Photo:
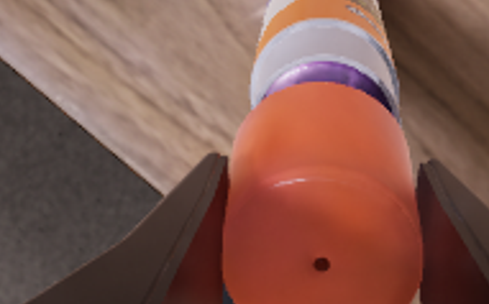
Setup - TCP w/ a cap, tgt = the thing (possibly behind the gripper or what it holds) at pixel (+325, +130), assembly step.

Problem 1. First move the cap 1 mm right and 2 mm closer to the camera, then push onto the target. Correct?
No. Tilt the cap's rear end 8° closer to the camera, pivoting on its leading end. Then make that move, and guide it straight on.
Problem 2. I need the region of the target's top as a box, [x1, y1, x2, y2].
[248, 55, 401, 204]
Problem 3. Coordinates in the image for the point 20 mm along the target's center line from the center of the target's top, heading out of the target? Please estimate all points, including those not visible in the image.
(326, 181)
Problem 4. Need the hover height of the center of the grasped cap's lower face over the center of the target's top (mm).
9 mm
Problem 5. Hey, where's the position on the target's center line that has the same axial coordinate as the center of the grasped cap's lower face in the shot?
(325, 152)
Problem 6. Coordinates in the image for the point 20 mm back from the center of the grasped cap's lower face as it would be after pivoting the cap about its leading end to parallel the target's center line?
(320, 223)
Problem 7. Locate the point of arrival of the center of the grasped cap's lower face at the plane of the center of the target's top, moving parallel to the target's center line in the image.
(320, 141)
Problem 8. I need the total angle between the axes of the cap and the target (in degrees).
8°
